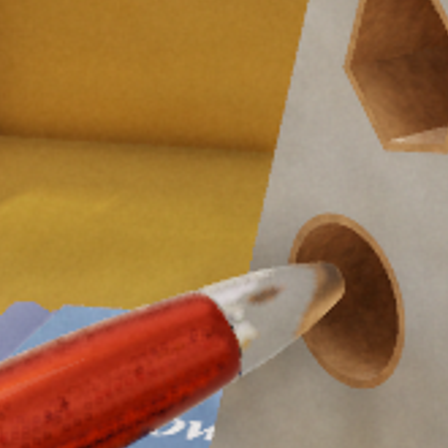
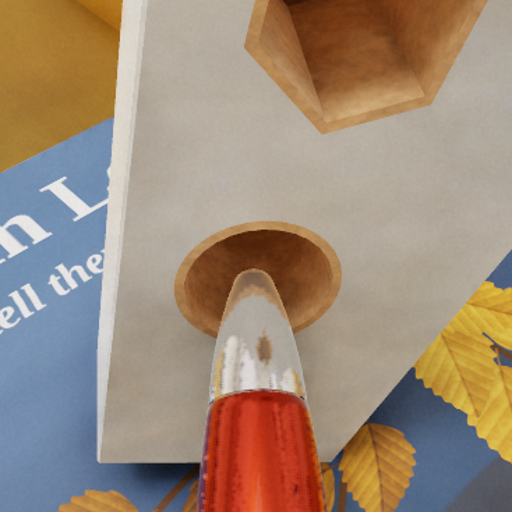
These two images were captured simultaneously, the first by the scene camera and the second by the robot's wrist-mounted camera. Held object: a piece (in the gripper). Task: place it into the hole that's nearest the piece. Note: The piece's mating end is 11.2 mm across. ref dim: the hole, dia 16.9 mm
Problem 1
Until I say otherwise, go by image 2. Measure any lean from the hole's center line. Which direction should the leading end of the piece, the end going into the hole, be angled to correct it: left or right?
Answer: left
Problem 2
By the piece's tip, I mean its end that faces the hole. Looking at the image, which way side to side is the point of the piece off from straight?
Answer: Right
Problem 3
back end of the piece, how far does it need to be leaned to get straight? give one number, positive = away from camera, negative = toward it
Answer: -11°
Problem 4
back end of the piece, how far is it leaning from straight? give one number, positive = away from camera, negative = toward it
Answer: +11°
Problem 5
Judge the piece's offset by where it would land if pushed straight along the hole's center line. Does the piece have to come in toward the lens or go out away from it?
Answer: out
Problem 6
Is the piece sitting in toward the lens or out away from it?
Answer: in
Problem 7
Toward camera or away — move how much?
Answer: 3 mm away from the camera.
